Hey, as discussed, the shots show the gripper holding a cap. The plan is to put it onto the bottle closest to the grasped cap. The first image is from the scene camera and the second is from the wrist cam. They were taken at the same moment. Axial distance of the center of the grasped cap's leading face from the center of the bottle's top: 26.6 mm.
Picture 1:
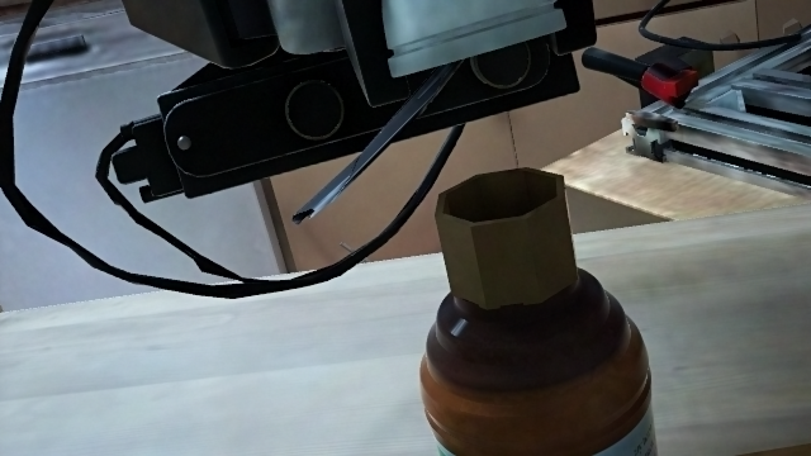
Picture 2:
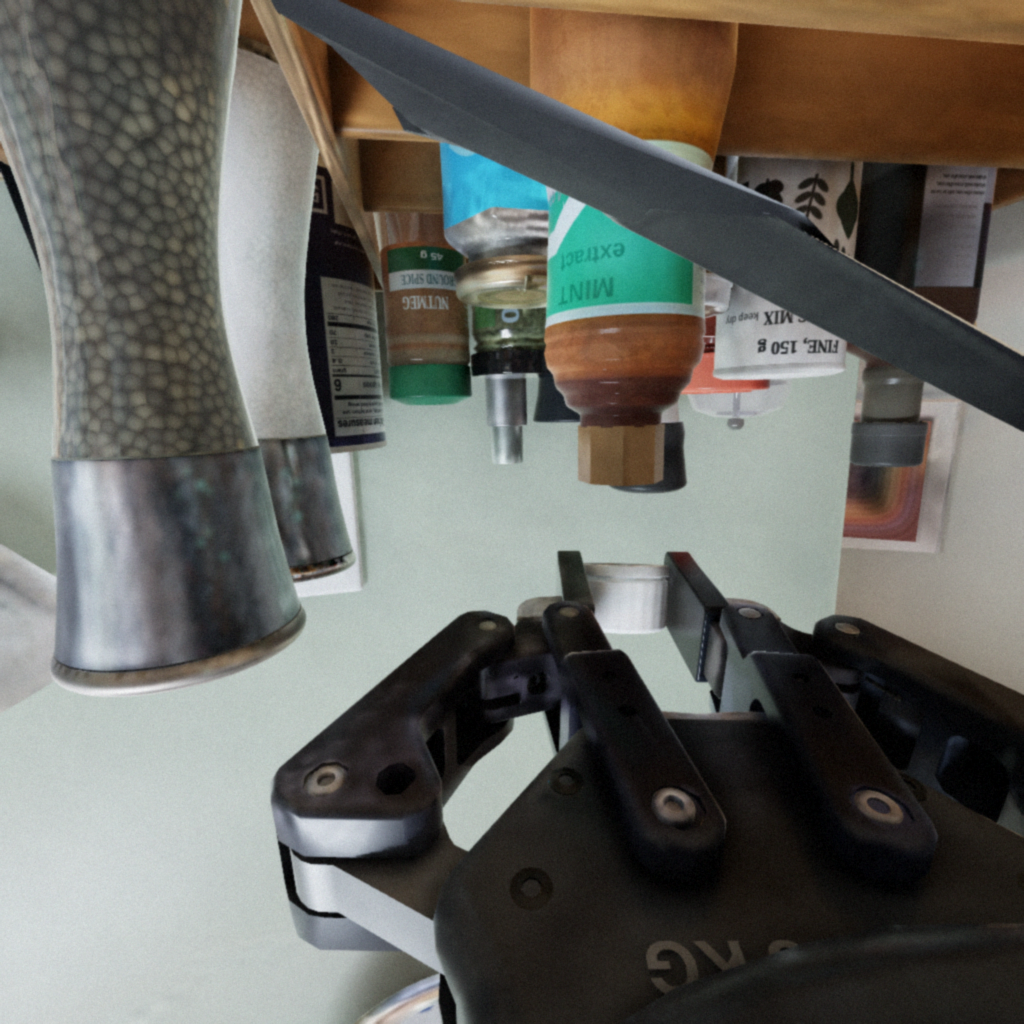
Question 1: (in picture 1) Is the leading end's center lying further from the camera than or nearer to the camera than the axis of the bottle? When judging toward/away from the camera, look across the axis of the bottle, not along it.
Nearer

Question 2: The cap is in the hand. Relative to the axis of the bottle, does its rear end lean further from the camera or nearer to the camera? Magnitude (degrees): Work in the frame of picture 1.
Further, 14°

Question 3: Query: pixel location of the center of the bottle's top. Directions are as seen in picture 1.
[500, 195]

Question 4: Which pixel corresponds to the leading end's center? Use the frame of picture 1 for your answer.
[478, 53]

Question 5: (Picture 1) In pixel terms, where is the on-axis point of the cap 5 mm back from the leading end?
[470, 23]

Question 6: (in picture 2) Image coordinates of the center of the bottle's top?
[620, 479]

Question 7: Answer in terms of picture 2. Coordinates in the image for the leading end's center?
[619, 564]

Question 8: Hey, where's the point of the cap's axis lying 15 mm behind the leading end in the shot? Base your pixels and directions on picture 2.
[619, 613]

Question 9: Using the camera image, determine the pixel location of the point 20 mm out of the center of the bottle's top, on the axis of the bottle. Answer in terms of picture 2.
[619, 545]

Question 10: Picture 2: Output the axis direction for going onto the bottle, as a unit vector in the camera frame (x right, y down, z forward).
[-0.03, -0.98, -0.19]

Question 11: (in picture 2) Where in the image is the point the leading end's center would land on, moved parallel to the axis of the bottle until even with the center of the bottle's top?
[620, 479]

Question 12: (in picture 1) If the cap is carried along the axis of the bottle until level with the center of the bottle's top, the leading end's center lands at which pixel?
[505, 198]

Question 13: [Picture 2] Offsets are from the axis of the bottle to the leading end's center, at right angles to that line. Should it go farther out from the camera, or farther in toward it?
Farther in toward the camera, 1.8 mm.

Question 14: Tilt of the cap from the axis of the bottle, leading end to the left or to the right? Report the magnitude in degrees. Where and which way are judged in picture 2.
0°
